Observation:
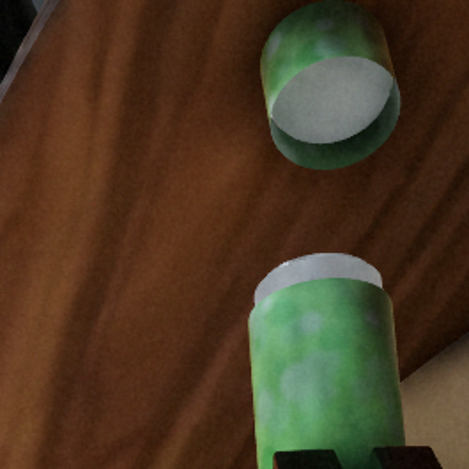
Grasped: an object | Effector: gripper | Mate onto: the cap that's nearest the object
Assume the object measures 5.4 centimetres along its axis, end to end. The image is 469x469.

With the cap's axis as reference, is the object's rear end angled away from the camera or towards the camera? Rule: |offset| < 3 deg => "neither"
away

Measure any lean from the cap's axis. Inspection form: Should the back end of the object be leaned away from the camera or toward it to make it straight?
The back end should be leaned 16° toward the camera.

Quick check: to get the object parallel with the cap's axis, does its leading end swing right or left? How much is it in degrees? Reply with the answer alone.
5 deg left

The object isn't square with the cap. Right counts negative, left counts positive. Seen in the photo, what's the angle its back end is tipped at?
5°

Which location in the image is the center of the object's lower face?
[316, 283]

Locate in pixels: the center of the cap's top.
[330, 94]

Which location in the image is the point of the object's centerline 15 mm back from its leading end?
[326, 390]

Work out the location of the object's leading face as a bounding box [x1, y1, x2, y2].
[254, 247, 380, 315]

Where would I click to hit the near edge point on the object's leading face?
[307, 250]

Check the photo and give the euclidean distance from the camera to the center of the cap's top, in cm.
21.8 cm

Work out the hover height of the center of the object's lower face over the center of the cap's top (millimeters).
36.1

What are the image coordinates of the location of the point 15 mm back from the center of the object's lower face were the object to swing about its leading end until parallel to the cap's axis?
[333, 369]

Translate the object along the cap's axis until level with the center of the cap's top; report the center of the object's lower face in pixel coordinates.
[283, 104]
